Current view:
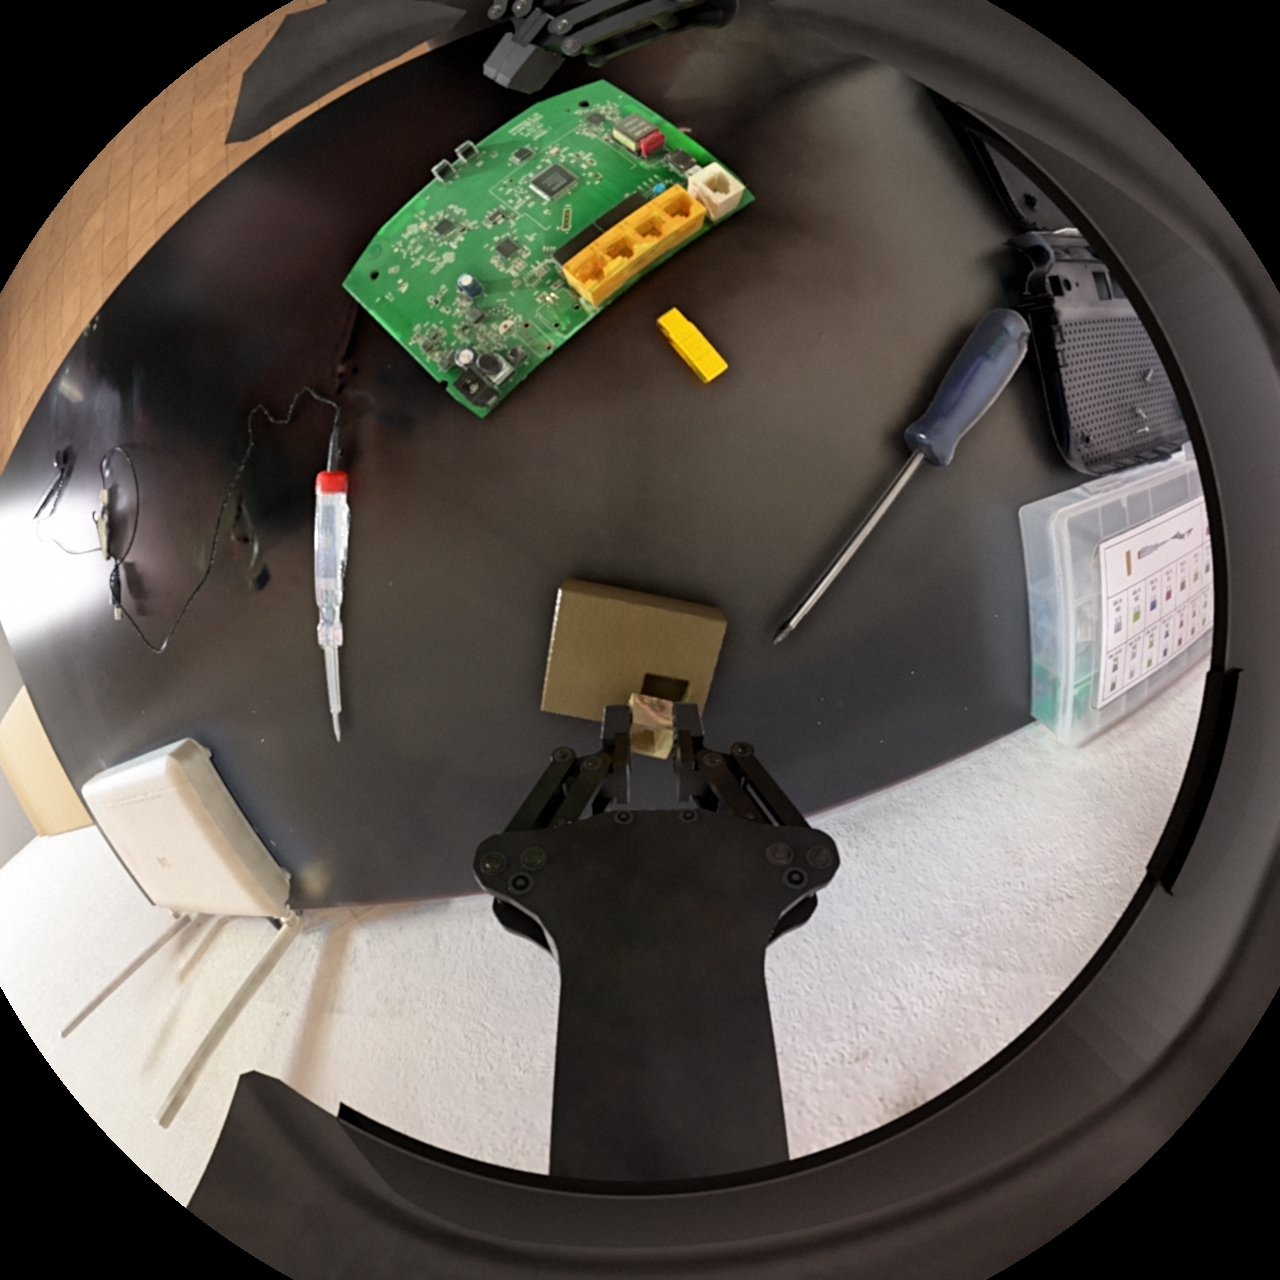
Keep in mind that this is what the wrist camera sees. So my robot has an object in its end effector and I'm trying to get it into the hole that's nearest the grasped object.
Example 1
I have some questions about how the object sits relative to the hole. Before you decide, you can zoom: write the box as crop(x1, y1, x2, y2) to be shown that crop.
crop(580, 610, 730, 760)
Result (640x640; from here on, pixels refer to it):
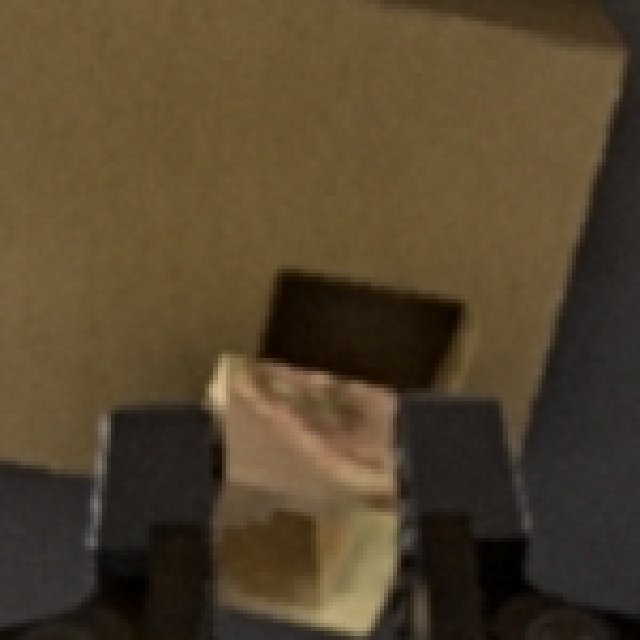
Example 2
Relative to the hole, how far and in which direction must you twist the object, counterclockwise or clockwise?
Twist it 5° counterclockwise.
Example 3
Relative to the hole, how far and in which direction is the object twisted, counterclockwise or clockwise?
It's twisted 5° clockwise.
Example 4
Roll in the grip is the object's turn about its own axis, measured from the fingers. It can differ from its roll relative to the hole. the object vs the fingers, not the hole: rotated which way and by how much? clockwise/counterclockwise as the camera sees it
clockwise, 19°
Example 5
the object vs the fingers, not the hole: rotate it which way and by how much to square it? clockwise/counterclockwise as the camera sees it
counterclockwise, 19°
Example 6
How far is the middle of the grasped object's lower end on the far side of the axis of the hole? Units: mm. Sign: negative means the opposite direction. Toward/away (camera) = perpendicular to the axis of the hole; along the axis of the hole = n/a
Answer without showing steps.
0.1
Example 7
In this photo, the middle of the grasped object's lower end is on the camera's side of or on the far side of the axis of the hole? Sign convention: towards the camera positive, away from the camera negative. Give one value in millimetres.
-0.1
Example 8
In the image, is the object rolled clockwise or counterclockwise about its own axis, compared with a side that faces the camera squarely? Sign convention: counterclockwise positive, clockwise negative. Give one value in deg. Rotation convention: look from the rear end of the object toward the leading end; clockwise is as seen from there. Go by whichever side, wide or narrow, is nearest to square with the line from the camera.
-20
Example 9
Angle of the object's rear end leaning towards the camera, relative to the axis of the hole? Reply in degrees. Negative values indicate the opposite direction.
-13
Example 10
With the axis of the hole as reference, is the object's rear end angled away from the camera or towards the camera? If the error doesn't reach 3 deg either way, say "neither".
away
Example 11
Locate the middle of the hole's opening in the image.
(363, 361)
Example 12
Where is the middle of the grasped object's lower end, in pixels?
(294, 433)
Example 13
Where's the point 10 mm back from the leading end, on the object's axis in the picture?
(298, 512)
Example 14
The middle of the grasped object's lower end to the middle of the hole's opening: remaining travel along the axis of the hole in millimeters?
13.1 mm
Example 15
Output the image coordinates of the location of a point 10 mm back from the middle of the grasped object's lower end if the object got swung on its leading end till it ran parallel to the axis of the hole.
(296, 489)
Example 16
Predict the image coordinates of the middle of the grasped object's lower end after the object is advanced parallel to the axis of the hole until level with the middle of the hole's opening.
(291, 368)
